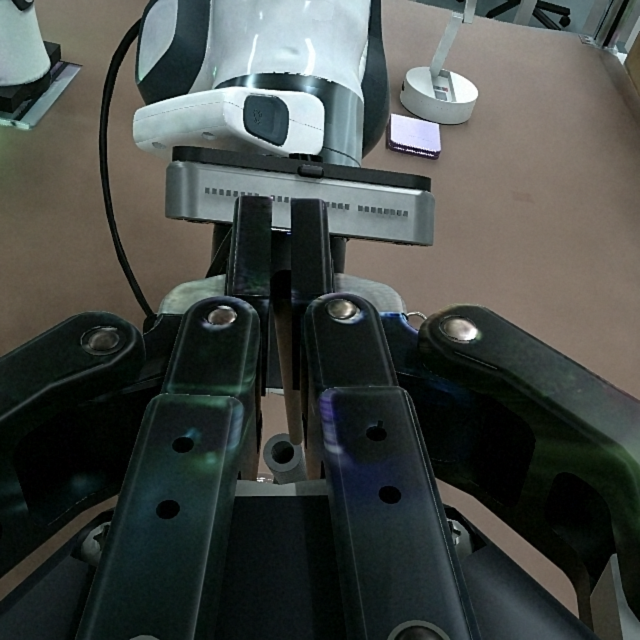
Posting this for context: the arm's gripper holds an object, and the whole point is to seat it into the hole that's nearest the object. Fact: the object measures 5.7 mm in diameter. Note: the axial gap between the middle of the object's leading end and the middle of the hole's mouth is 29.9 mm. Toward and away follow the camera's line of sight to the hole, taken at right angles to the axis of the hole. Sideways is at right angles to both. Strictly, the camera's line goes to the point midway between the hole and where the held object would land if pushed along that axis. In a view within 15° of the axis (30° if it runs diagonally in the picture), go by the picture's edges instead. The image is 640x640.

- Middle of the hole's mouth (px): (282, 452)
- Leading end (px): (296, 438)
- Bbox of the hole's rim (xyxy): [271, 440, 294, 463]
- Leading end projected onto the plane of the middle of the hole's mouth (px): (303, 455)
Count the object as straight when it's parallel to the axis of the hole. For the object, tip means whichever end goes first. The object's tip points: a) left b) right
a
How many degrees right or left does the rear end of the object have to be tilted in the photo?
3° left.
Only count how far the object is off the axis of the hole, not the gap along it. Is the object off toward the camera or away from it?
toward
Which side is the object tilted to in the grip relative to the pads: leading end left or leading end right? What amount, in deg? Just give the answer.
Right, 1°
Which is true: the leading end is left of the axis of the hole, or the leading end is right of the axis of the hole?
Right
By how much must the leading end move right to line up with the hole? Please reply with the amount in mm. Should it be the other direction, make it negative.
-8
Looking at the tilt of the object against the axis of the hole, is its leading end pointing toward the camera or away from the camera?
Away
